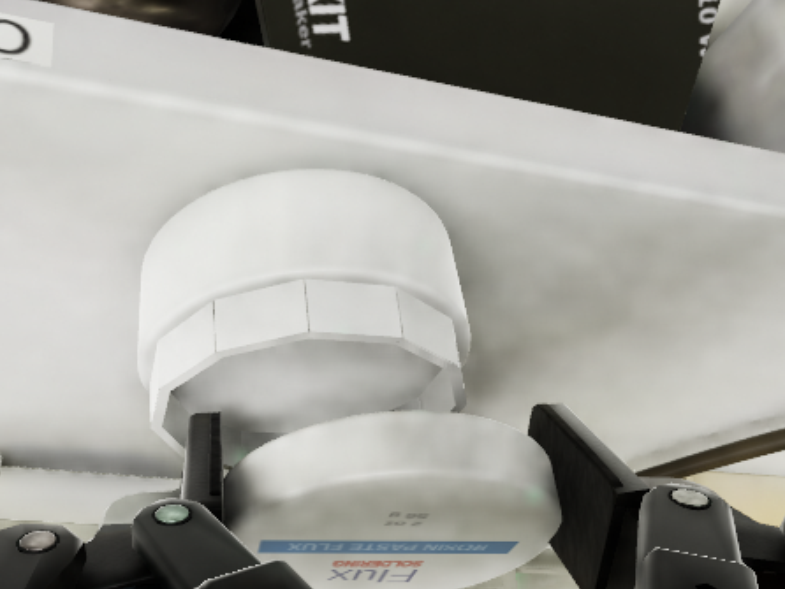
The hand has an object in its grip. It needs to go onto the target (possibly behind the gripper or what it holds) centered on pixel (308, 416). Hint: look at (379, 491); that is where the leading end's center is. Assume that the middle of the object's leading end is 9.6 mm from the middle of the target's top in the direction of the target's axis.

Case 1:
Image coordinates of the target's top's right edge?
(468, 398)

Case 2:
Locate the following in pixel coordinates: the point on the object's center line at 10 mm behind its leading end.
(385, 539)

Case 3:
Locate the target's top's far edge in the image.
(319, 474)

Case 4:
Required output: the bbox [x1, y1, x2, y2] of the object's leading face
[216, 406, 549, 551]

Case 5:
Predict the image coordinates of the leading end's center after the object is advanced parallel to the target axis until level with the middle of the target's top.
(373, 447)

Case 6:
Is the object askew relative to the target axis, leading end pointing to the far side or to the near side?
Far side

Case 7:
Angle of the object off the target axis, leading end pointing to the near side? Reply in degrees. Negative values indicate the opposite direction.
-5

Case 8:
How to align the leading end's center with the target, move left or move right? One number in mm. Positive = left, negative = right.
11.7

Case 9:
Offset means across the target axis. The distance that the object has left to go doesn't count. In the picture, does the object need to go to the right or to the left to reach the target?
It needs to go to the left.

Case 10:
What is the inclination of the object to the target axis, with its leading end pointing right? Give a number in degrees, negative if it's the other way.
0

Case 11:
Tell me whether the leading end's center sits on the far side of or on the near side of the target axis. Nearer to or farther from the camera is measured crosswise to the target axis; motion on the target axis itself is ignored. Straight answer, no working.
Far side

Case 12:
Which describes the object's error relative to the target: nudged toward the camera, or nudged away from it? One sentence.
It's nudged away from the camera.
